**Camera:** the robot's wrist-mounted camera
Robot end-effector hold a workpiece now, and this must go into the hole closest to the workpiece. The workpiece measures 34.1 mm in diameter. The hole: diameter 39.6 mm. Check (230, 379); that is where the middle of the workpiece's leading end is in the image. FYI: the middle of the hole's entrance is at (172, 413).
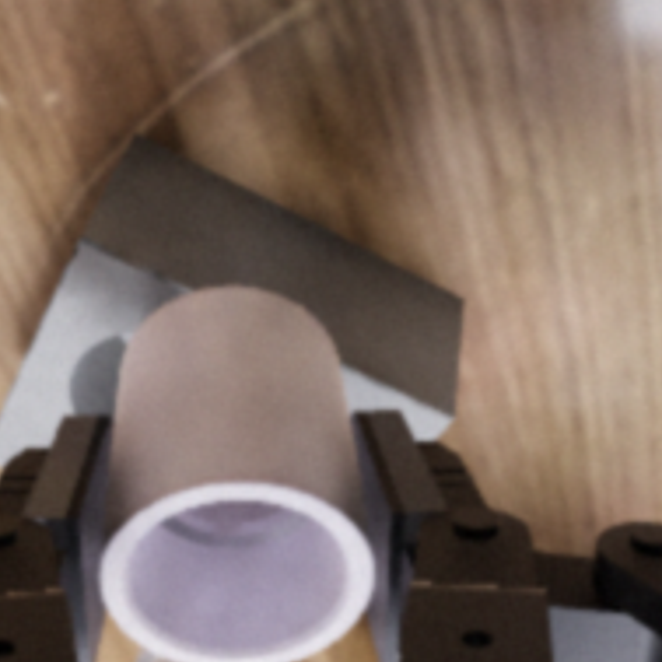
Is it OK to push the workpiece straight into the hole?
Not yet. Swing the workpiece's tail end 10° left and 13° away from the camera, pivoting on its leading end. Move the workpiece 7.4 mm left and 29.4 mm away from the camera. Then guide it straight in.
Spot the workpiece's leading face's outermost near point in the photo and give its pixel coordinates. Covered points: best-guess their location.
(257, 287)
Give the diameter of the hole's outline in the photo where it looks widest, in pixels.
216 px
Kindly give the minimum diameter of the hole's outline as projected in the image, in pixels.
143 px
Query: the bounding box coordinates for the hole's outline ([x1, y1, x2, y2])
[69, 332, 279, 484]
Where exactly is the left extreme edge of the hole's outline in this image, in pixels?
(70, 379)
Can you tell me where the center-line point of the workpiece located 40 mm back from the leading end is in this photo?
(236, 564)
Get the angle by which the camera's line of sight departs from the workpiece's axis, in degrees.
35°
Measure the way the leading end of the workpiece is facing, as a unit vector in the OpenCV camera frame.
[-0.03, -0.51, 0.86]
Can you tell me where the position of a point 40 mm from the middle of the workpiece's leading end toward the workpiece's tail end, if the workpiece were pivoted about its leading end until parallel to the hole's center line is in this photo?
(166, 591)
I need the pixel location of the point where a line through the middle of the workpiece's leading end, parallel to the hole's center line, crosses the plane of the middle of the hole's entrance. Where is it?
(250, 313)
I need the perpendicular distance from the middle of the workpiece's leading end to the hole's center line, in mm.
30.3 mm
